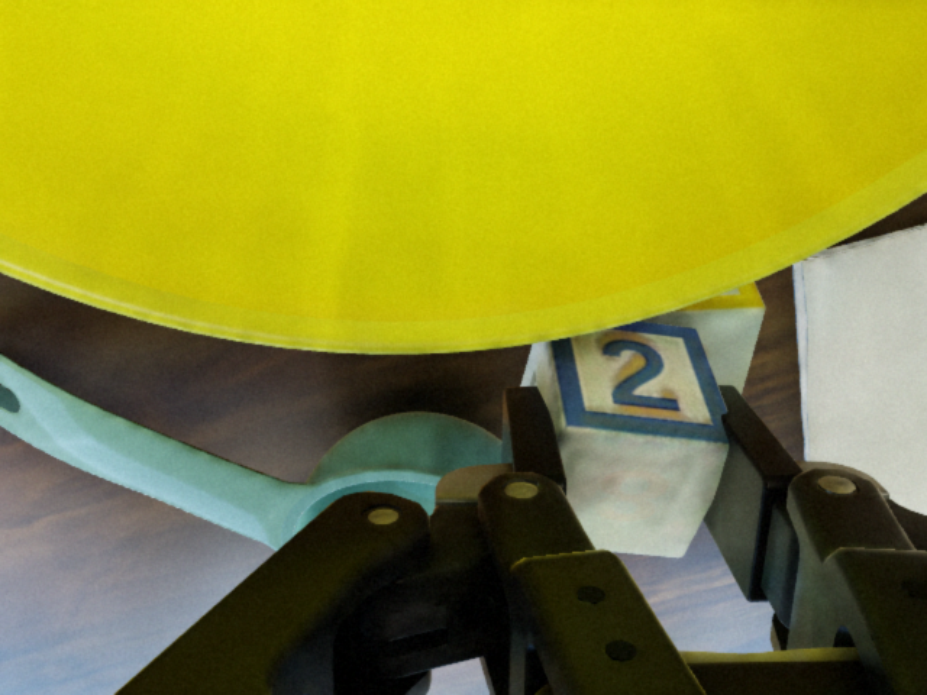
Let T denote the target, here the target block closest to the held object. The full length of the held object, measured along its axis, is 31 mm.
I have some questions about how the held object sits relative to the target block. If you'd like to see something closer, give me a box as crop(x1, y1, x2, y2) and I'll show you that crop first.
crop(380, 190, 870, 680)
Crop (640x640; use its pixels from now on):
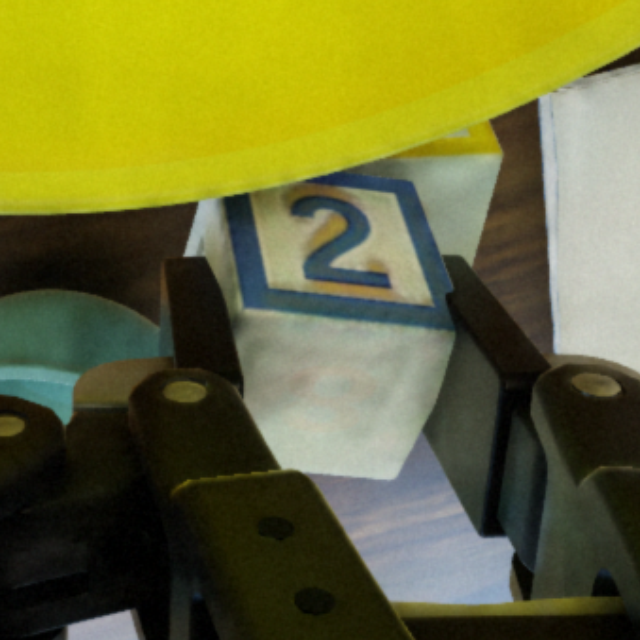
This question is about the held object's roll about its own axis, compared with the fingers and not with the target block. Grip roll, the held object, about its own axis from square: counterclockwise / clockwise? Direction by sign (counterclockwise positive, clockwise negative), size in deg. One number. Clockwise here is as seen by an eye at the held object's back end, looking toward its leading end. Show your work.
Across its leading end, its midline runs from (188, 232) to (383, 253)
Square in the fingers, that would run from (186, 244) to (386, 242)
So it's rolled about 9° clockwise
Answer: -9
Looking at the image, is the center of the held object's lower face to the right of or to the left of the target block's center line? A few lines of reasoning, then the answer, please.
Leading end at (286, 243), target block at (388, 232)
Gap along the axis ≈ 2.4 mm
Pushed straight on, it lands at (284, 232)
Its miss has a component of 100.4 px left
Scale that way ≈ 6.78 px/mm
Offset = 100.4 / 6.78 = 14.8 mm
Answer: left
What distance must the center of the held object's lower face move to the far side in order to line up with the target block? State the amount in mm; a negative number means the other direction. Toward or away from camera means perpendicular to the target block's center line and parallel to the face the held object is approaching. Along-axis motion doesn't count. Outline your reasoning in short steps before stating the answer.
Leading end at (286, 243), target block at (388, 232)
Gap along the axis ≈ 2.4 mm
Pushed straight on, it lands at (284, 232)
Its miss has a component of 25.7 px to the near side
Scale that way ≈ 4.63 px/mm
Offset = 25.7 / 4.63 = 5.6 mm
Answer: +5.6
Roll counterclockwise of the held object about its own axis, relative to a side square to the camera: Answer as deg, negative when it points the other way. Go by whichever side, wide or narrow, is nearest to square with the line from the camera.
-24
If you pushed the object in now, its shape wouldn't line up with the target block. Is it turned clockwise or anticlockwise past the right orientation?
It's turned clockwise past it.
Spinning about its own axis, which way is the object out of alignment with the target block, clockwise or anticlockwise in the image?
It's out clockwise.
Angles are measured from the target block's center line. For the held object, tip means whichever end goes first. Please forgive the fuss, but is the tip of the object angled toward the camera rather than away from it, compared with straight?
No
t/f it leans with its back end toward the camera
true
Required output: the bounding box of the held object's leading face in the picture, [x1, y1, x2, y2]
[167, 151, 416, 323]
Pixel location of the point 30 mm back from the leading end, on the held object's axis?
(320, 399)
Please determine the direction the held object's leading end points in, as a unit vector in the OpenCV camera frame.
[-0.03, -0.65, 0.76]
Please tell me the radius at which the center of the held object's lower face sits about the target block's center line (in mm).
15.8 mm
